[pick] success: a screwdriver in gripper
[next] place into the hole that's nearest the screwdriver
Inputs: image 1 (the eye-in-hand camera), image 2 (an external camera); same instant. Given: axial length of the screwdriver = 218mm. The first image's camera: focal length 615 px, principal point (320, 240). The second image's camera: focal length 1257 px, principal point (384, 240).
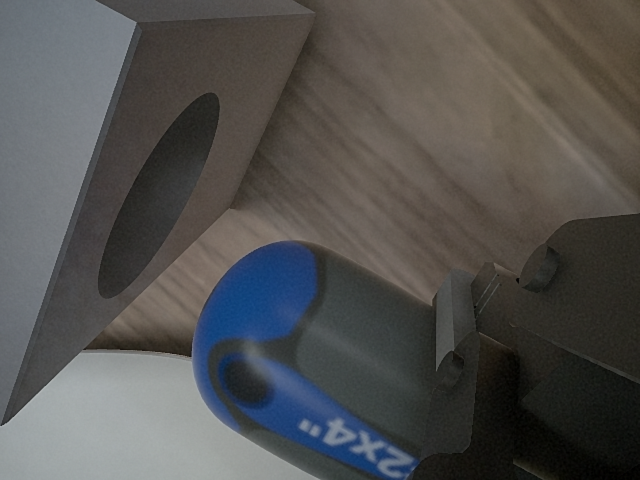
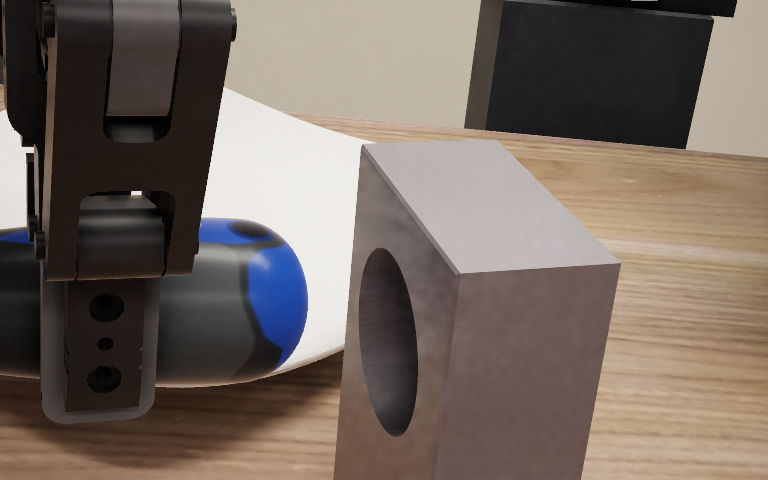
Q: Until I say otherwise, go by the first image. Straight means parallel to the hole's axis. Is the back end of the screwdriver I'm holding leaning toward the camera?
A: Yes.
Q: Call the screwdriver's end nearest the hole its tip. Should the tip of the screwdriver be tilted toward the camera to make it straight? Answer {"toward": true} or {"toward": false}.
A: {"toward": true}
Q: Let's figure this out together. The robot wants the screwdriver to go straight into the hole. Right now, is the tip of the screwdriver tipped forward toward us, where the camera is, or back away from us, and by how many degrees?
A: Back away from us, 5 degrees.
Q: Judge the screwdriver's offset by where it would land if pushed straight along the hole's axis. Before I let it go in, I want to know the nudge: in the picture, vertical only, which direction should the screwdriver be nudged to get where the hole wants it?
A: Up
